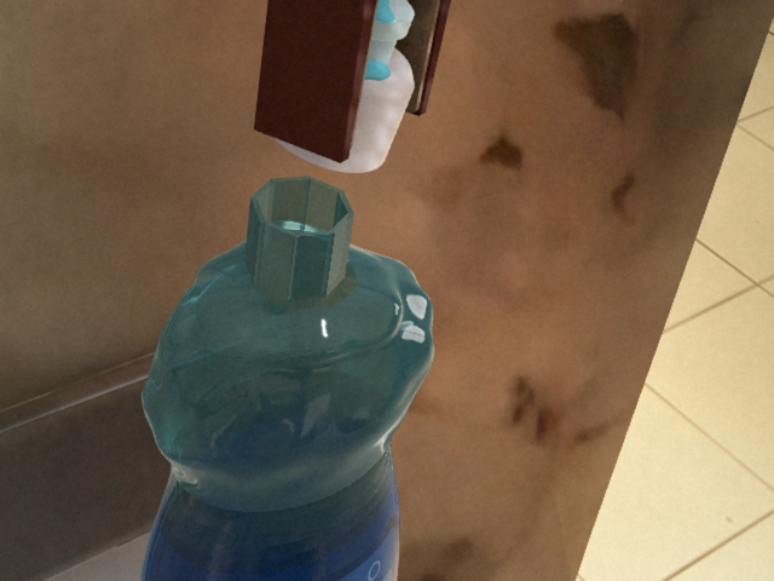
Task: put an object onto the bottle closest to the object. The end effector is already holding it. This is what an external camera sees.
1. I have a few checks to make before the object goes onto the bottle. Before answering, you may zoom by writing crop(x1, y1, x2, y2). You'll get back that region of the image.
crop(100, 0, 520, 420)
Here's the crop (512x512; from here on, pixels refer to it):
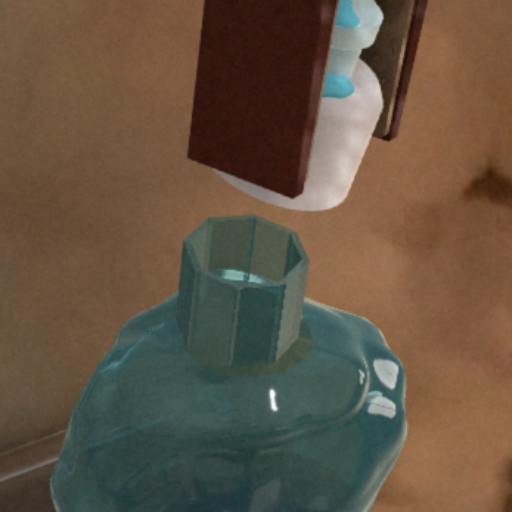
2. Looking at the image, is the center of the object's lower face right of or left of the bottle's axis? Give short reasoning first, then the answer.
Leading end at (275, 164), bottle at (246, 250)
Gap along the axis ≈ 17.6 mm
Pushed straight on, it lands at (265, 235)
Its miss has a component of 17.1 px right
Scale that way ≈ 4.94 px/mm
Offset = 17.1 / 4.94 = 3.5 mm
=> right
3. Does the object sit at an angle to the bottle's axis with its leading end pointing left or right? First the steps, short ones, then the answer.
Leading end at (275, 164)
30 mm back along its center line: (326, 34)
If it were straight, that would be at (292, 32)
The difference has a component of 34.4 px right
At about 5.31 px/mm, that's 34.4 / 5.31 = 6.5 mm
Its back end leans asin(6.5 / 30) = 13° that way, so its leading end points left
=> left
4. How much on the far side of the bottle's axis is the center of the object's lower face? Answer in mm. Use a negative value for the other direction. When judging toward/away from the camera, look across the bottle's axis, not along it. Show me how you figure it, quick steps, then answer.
Leading end at (275, 164), bottle at (246, 250)
Gap along the axis ≈ 17.6 mm
Pushed straight on, it lands at (265, 235)
Its miss has a component of 17.0 px farther from the camera
Scale that way ≈ 2.91 px/mm
Offset = 17.0 / 2.91 = 5.8 mm
=> 5.8
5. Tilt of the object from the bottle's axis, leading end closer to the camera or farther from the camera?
closer
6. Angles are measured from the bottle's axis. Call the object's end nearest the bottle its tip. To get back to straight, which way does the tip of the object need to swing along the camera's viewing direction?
Away from the camera
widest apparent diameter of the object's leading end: 157 px
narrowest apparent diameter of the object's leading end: 74 px
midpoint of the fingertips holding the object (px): (296, 142)
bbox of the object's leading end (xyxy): [200, 120, 348, 210]
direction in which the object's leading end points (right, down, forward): [-0.35, 0.77, 0.54]
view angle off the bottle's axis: 54°
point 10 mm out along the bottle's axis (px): (251, 210)
